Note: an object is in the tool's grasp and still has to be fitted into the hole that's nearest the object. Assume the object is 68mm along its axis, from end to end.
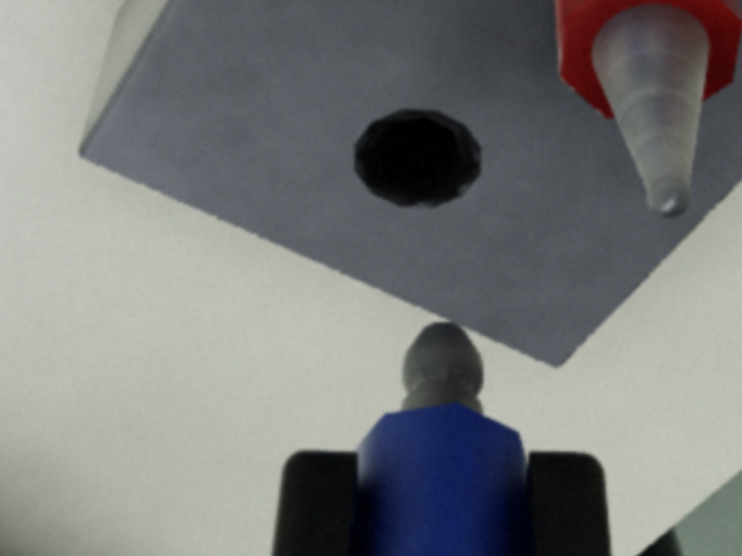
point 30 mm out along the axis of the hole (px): [410, 341]
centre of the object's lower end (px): [443, 338]
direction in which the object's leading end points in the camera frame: [0.04, -0.61, 0.79]
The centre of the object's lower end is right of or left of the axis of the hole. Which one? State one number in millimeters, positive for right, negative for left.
3.4
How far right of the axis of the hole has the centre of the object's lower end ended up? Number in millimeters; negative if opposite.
3.4
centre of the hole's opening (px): [417, 159]
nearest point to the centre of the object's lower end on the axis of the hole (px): [409, 376]
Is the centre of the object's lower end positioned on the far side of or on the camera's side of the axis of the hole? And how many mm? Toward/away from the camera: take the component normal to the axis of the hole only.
5.7 mm to the camera's side
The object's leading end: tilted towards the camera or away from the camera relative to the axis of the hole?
away
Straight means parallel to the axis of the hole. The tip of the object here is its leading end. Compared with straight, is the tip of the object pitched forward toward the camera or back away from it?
The tip is pitched back away from the camera.
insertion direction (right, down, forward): [0.03, -0.67, 0.74]
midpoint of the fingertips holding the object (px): [440, 521]
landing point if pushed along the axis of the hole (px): [447, 122]
